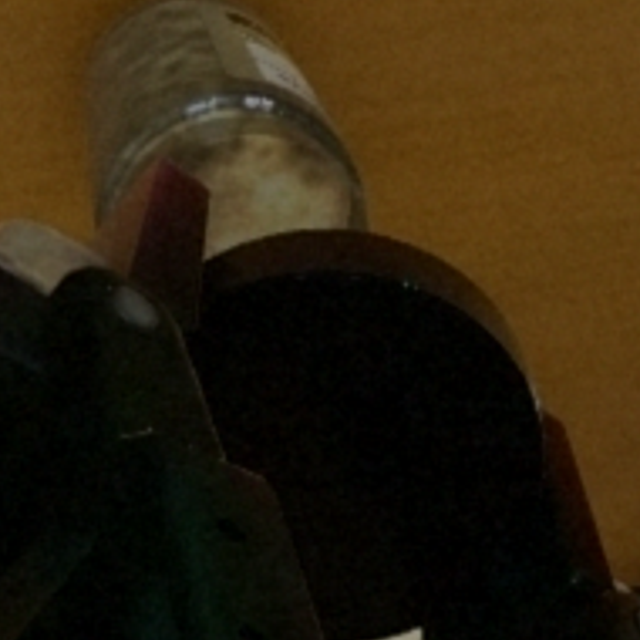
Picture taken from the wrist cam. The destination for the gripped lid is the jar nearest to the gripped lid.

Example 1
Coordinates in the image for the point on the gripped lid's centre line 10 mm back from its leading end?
(325, 473)
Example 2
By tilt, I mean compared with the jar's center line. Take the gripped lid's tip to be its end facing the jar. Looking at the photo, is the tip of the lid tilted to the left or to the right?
To the right.
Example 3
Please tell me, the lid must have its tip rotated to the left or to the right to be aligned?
To the left.
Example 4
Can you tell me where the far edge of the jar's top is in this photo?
(283, 369)
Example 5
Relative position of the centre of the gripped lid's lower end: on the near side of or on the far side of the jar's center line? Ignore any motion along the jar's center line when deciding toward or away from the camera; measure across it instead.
Near side
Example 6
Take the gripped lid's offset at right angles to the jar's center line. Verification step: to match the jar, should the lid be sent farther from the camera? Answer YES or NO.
YES
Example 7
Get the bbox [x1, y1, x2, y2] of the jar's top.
[112, 134, 372, 378]
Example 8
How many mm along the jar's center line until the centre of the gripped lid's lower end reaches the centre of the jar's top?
54 mm
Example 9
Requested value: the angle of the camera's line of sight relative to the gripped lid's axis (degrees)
30
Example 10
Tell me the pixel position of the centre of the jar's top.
(243, 259)
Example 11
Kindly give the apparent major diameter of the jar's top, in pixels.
262
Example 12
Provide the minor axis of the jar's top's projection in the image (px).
239
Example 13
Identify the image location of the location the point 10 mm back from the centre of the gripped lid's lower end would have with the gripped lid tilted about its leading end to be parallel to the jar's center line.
(341, 471)
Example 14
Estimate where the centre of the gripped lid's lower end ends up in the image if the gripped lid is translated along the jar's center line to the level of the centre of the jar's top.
(251, 230)
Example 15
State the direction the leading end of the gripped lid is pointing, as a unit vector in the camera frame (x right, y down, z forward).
[-0.06, -0.40, 0.92]
